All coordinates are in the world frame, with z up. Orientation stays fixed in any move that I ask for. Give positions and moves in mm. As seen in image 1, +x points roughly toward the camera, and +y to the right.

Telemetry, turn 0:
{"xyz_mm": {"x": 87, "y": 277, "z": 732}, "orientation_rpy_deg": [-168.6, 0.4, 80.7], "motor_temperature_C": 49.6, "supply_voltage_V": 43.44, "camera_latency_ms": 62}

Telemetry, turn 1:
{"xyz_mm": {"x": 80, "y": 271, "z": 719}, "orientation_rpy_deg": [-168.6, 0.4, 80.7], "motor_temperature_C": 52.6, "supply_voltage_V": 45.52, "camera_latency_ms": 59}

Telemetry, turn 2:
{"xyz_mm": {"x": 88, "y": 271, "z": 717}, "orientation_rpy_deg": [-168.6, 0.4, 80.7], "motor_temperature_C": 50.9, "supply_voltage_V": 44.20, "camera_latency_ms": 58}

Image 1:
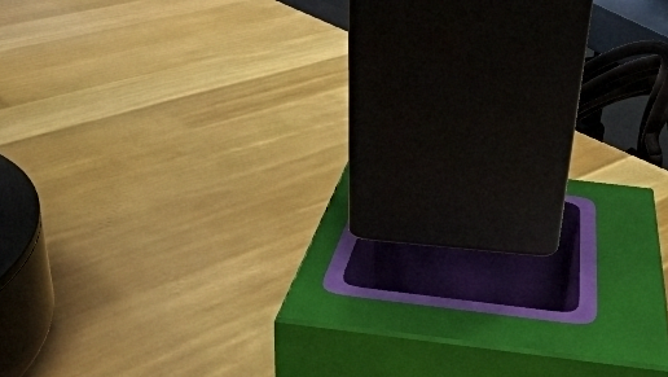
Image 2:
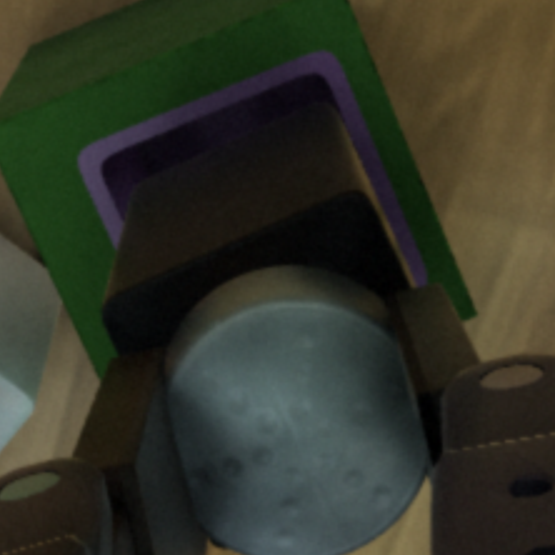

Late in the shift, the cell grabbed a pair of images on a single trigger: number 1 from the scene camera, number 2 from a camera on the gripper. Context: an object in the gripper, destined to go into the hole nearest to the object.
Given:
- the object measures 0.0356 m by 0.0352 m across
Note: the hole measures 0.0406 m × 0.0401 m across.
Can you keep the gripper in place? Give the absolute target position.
{"x": 88, "y": 271, "z": 717}

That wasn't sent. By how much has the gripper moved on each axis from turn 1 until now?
{"x": 8, "y": 0, "z": -2}

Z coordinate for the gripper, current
717
